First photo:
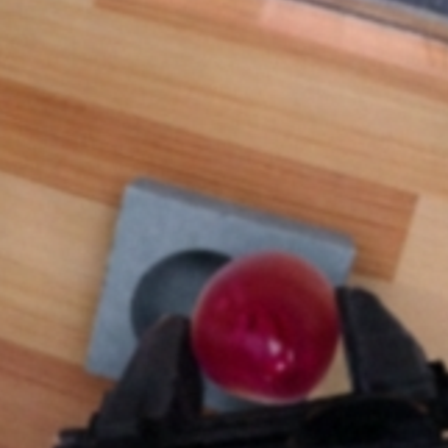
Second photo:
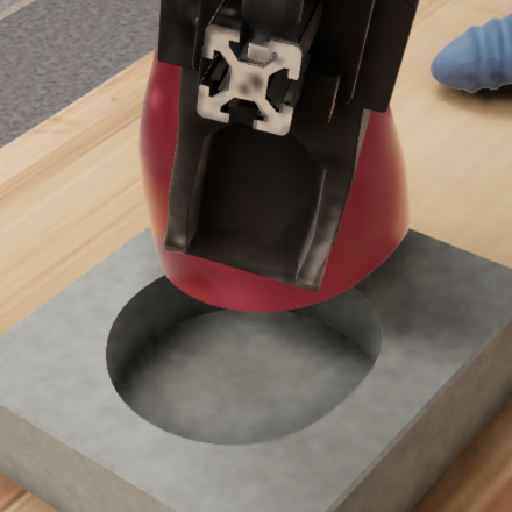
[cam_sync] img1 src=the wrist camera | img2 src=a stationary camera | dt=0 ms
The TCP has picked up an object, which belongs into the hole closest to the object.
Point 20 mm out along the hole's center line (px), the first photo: (189, 341)
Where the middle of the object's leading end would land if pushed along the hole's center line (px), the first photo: (268, 313)
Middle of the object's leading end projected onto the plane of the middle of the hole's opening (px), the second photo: (283, 259)
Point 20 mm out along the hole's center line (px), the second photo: (235, 236)
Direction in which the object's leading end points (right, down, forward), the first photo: [0.03, 0.01, 1.00]
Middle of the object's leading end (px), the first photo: (267, 319)
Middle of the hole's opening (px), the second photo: (243, 341)
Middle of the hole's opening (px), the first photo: (199, 316)
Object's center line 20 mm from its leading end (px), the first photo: (265, 339)
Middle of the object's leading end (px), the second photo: (282, 232)
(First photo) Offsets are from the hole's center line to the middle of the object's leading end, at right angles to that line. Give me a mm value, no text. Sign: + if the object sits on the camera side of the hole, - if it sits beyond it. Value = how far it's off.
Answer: 7
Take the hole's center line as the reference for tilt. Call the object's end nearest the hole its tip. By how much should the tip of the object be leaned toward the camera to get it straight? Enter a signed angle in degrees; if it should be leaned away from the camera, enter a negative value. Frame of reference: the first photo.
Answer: 6°
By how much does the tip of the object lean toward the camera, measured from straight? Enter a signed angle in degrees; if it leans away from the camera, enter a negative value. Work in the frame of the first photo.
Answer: -6°
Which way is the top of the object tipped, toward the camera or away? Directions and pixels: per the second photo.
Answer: away
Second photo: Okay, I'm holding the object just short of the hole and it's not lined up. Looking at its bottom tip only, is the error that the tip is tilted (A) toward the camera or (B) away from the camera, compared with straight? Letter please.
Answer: A
